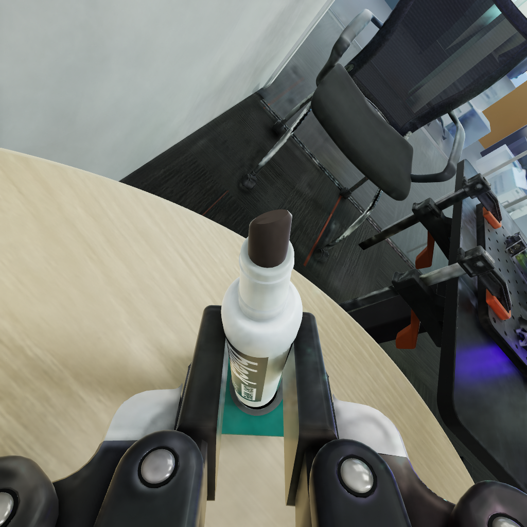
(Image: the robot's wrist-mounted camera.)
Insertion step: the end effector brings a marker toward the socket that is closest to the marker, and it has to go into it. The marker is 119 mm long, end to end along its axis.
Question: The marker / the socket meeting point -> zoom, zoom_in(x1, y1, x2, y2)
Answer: zoom_in(220, 320, 330, 430)
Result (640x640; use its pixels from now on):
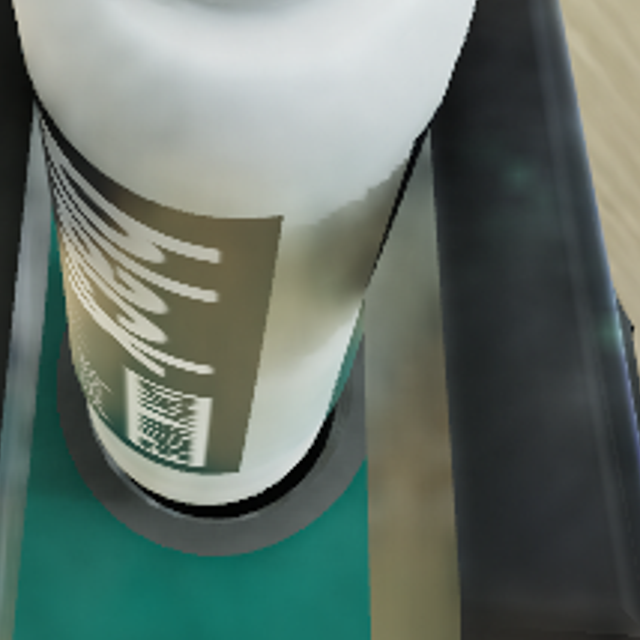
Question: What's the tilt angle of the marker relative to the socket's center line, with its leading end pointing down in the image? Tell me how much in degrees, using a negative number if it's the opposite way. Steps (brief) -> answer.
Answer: Leading end at (208, 373)
50 mm back along its center line: (225, 204)
If it were straight, that would be at (209, 321)
The difference has a component of 118.2 px up in the image
At about 19.87 px/mm, that's 118.2 / 19.87 = 5.9 mm
Its rear end leans asin(5.9 / 50) = 7° that way, so its leading end points down in the image
Answer: 7
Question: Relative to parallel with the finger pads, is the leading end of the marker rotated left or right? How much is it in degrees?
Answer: right, 1 degree
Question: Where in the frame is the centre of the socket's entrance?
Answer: (219, 377)
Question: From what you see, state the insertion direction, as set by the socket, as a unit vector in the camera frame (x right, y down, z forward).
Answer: [-0.02, 0.39, 0.92]
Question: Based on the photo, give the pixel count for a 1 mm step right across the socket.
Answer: 13.1
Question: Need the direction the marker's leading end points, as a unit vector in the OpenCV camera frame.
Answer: [-0.04, 0.50, 0.86]
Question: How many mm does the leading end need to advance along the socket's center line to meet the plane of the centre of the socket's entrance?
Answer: Unclear from nearly end-on: about 0 to 7 mm. A look from the side would help.
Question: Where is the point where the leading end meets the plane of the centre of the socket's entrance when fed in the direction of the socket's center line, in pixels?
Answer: (208, 375)
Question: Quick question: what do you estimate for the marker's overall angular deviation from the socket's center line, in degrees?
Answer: 7 degrees
